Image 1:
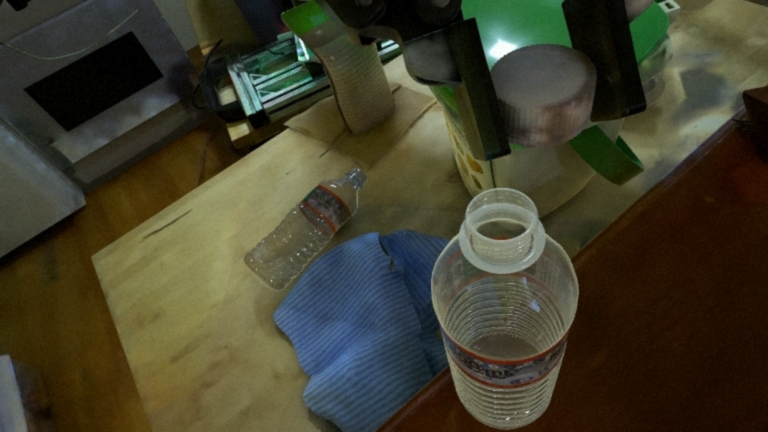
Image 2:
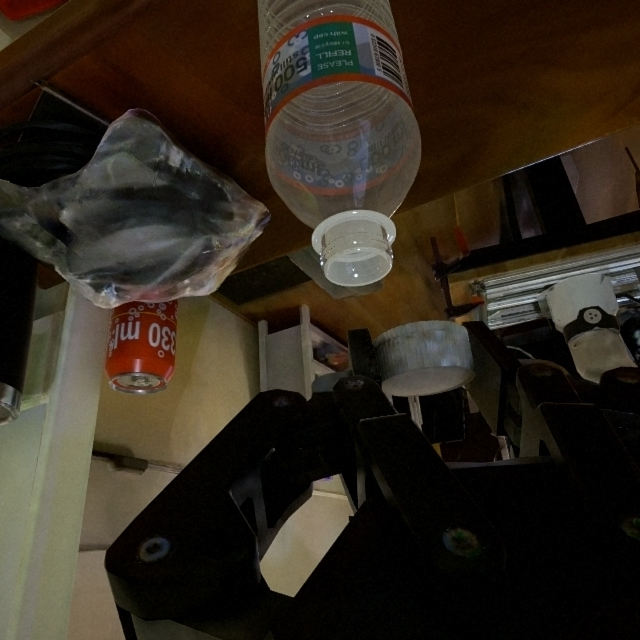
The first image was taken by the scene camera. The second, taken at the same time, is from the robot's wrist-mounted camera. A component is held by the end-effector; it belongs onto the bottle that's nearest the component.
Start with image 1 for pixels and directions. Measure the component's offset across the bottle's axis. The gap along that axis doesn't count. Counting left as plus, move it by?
10.4 mm
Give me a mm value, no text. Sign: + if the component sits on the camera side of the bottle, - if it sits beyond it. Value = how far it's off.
-14.7
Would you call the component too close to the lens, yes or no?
No
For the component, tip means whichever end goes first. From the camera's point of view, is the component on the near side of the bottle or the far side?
The far side.
